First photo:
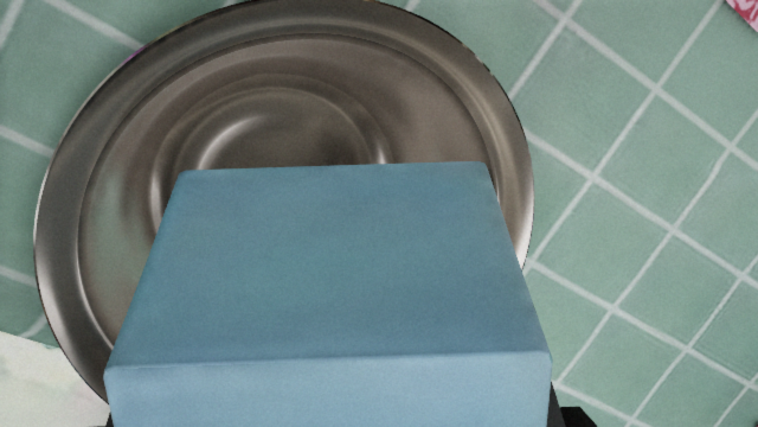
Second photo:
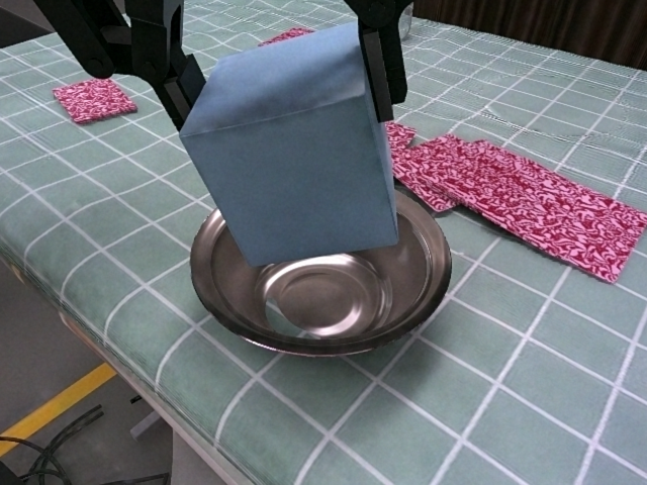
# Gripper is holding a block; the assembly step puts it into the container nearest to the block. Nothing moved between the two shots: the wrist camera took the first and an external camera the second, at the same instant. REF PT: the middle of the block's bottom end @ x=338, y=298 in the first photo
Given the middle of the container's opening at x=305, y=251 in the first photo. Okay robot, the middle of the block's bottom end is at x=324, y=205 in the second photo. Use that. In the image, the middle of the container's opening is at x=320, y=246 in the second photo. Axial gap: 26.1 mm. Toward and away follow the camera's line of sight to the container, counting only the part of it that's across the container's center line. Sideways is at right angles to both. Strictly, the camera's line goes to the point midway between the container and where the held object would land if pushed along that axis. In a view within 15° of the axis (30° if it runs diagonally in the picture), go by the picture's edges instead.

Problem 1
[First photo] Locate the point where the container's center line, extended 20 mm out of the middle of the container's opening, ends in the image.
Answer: x=324, y=289
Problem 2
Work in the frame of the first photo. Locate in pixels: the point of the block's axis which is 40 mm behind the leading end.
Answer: x=336, y=411
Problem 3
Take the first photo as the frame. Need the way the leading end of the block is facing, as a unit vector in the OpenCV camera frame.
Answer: [-0.04, -0.47, 0.88]
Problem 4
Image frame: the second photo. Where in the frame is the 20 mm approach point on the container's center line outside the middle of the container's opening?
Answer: x=320, y=216
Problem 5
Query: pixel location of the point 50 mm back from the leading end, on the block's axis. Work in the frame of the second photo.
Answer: x=293, y=114
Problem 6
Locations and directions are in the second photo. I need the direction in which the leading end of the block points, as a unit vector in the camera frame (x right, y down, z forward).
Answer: [0.26, 0.71, 0.65]
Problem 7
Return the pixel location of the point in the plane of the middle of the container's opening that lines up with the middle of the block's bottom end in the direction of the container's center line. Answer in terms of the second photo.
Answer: x=324, y=245
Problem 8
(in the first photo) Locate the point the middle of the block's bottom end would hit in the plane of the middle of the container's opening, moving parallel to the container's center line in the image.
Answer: x=312, y=248
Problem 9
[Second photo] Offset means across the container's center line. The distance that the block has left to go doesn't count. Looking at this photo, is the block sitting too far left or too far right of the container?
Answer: It's sitting too far right.
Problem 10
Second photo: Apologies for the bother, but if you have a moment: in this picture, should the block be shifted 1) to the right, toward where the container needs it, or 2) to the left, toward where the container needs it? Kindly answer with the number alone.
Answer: 2
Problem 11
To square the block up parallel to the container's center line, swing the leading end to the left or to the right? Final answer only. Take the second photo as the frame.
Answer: Left
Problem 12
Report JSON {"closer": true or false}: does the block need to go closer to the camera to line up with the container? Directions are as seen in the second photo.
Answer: {"closer": true}
